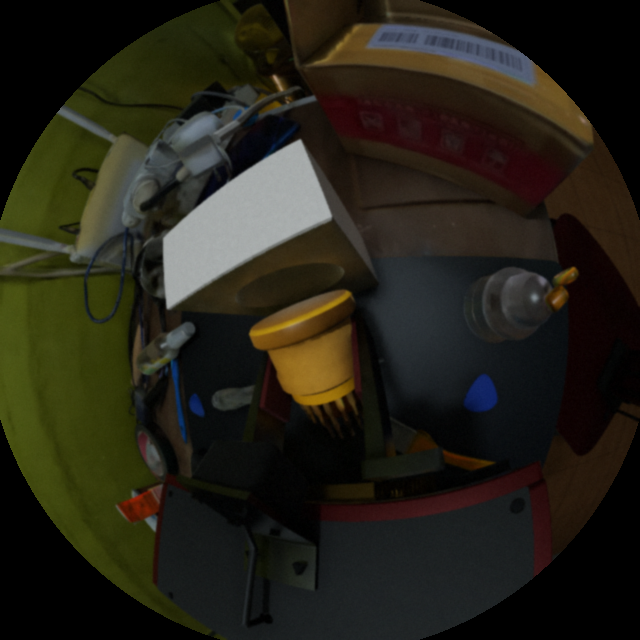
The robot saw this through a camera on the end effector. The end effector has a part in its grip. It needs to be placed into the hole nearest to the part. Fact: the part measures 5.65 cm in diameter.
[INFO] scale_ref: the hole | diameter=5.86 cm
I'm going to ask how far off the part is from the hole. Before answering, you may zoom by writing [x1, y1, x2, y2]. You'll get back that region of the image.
[120, 170, 420, 470]
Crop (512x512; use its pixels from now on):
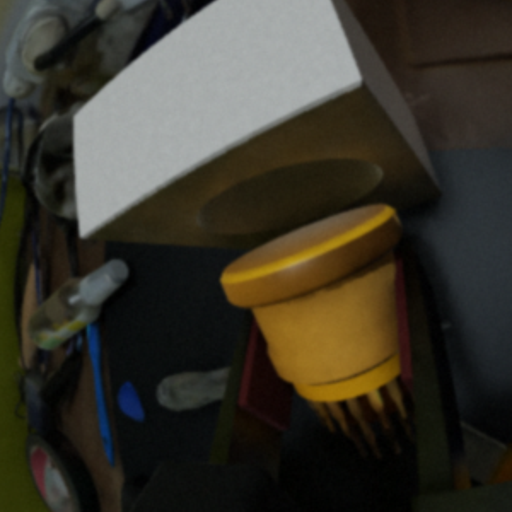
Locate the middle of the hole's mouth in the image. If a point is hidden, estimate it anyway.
[290, 202]
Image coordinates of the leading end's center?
[304, 235]
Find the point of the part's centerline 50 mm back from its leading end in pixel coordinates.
[361, 374]
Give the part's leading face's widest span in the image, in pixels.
185 px
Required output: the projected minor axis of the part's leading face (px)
23 px
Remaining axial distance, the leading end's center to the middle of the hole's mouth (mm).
11.5 mm
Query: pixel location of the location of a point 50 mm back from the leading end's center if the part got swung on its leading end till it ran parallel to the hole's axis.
[349, 397]
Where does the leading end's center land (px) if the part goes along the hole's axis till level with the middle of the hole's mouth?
[294, 200]
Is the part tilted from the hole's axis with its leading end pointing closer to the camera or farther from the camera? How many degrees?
Closer, 19°
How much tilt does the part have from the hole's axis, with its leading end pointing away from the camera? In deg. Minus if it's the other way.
-19
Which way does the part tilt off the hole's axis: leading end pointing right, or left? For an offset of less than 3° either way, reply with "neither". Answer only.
Left
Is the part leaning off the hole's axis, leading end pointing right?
No
